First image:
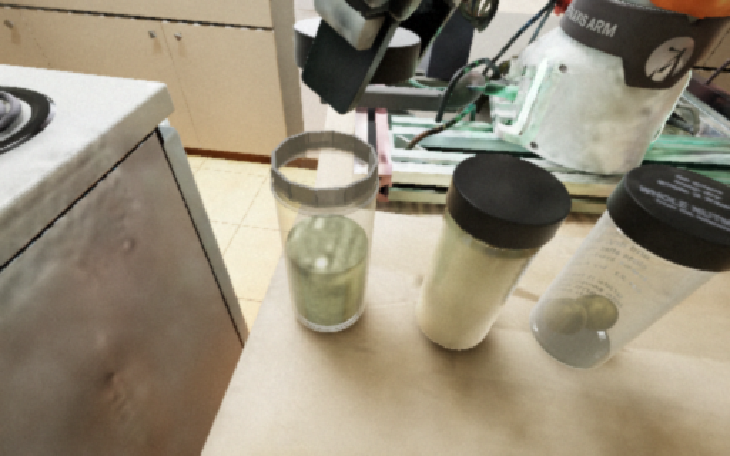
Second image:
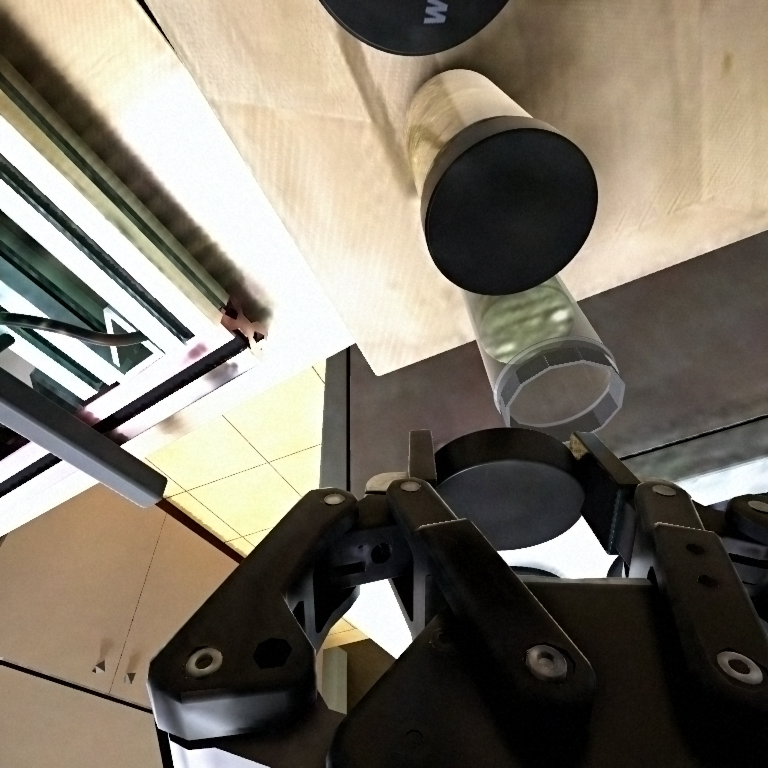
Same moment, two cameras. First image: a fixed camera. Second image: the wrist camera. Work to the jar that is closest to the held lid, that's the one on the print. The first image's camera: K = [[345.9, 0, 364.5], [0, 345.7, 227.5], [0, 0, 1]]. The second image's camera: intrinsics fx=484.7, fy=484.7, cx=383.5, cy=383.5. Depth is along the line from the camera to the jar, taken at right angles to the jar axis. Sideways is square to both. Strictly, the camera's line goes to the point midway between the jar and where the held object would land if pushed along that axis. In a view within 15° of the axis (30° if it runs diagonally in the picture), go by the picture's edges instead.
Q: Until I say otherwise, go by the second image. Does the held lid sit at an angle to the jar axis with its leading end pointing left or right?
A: Right

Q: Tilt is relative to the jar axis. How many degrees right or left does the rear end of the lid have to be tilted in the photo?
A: 5° right.

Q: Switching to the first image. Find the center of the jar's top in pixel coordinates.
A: [325, 156]

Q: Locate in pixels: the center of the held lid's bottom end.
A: [355, 64]

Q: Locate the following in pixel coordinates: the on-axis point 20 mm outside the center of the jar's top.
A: [324, 110]

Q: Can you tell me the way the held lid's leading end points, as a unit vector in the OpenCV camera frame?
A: [-0.10, 0.76, 0.64]

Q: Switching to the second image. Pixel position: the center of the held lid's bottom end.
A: [498, 478]

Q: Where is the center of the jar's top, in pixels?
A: [564, 406]

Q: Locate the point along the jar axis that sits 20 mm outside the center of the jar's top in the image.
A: [583, 447]

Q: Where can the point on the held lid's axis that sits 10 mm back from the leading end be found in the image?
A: [502, 503]

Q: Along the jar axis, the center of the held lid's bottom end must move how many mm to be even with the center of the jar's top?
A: 27 mm

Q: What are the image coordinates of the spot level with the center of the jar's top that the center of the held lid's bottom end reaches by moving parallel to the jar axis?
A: [481, 420]

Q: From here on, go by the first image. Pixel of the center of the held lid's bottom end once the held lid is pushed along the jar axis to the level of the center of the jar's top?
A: [353, 123]
